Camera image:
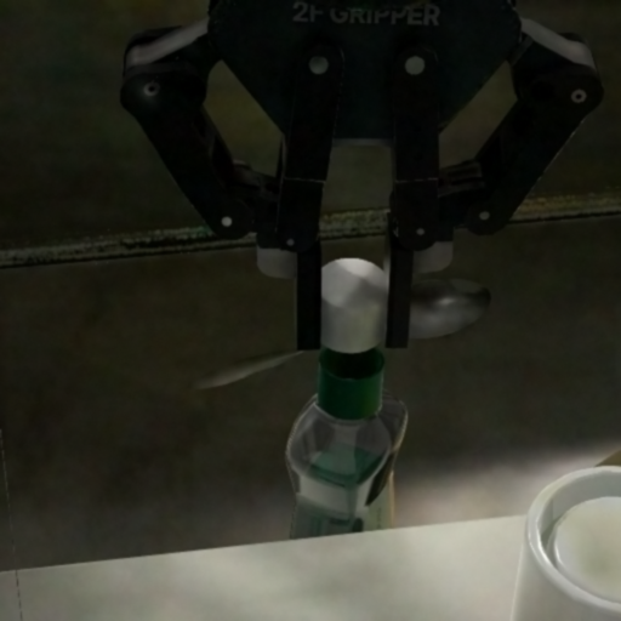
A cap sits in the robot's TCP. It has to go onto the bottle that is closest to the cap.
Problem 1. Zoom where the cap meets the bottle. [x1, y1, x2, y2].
[240, 240, 420, 420]
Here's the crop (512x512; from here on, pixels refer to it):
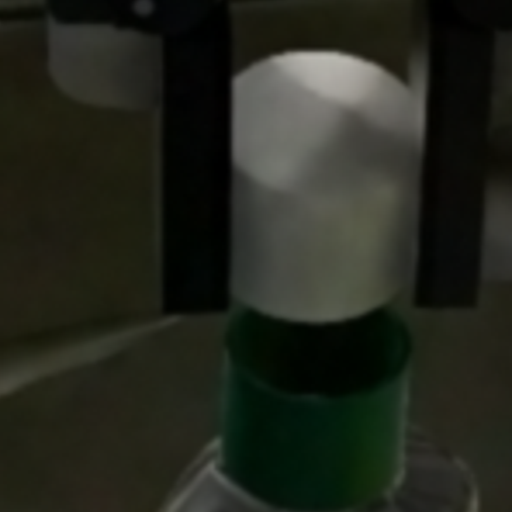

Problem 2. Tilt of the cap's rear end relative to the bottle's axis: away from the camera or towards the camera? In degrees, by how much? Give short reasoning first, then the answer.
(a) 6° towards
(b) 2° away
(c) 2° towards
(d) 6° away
If it were straight, the cap would be seen about 50° from end-on
It's seen about 44° from end-on
Its rear end leans 50 - 44 = 6° towards the camera, so its leading end points away from the camera
Answer: a

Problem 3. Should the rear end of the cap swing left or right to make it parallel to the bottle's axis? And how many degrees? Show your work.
Leading end at (309, 245)
10 mm back along its center line: (315, 180)
If it were straight, that would be at (313, 173)
The difference has a component of 1.9 px right
At about 9.41 px/mm, that's 1.9 / 9.41 = 0.2 mm
Its rear end leans asin(0.2 / 10) = 1° that way, so its leading end points left
Answer: 1° left

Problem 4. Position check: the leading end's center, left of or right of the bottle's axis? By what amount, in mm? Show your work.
Leading end at (309, 245), bottle at (318, 341)
Gap along the axis ≈ 12.2 mm
Pushed straight on, it lands at (304, 330)
Its miss has a component of 13.9 px left
Scale that way ≈ 9.17 px/mm
Offset = 13.9 / 9.17 = 1.5 mm
Answer: 1.5 mm left

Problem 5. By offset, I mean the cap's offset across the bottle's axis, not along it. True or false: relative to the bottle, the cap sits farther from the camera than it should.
True

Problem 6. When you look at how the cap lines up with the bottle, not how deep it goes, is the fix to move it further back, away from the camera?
No
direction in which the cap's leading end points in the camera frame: [-0.04, 0.69, 0.72]
